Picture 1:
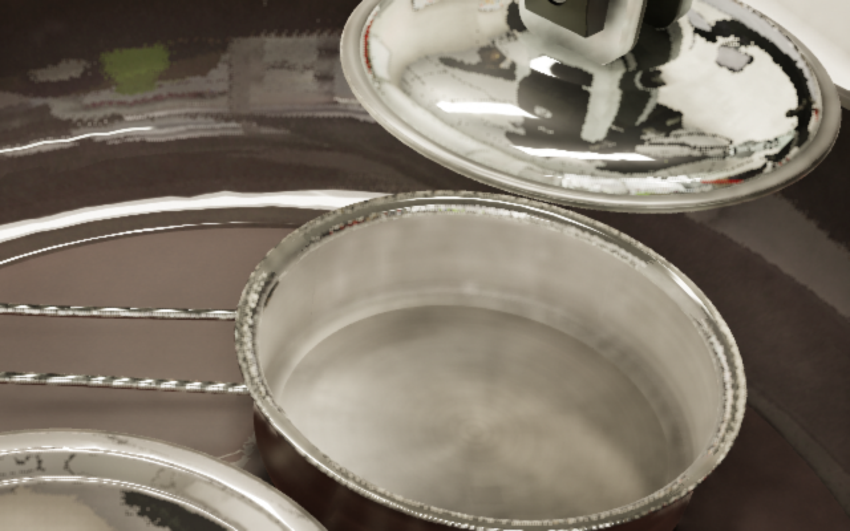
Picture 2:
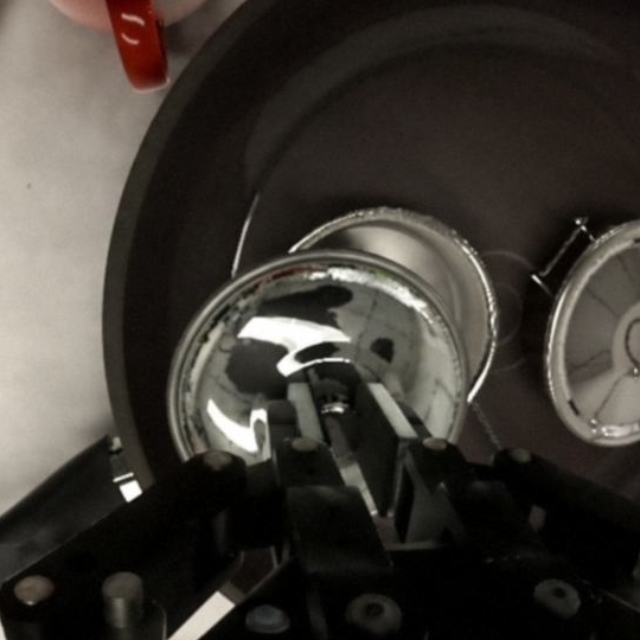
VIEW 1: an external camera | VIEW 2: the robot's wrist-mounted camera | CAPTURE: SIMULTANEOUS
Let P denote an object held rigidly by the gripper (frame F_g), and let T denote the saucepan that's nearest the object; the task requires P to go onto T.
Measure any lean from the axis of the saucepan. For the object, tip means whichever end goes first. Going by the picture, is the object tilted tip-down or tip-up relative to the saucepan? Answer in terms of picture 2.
tip-up
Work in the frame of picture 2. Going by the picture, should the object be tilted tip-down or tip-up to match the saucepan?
tip-down
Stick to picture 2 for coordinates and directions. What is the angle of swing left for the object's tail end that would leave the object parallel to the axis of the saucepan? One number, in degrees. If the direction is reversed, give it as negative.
0
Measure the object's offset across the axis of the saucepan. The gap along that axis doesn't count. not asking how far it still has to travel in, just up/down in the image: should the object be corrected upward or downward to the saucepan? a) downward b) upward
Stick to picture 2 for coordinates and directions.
b
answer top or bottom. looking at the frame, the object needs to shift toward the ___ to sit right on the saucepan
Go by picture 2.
top
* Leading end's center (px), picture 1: (589, 76)
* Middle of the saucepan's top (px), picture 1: (492, 340)
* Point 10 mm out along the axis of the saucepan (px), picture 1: (500, 300)
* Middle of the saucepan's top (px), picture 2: (382, 338)
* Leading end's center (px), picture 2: (323, 401)
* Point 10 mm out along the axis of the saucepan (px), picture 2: (389, 346)
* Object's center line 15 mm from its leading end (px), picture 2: (331, 422)
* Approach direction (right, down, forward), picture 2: [0.00, -0.31, 0.95]
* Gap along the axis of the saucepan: 0.0437 m
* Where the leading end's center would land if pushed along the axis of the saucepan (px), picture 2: (303, 356)
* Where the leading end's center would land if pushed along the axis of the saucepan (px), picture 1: (549, 257)
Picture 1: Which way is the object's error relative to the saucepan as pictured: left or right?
Right
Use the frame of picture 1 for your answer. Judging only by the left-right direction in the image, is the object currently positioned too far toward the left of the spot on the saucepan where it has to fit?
No
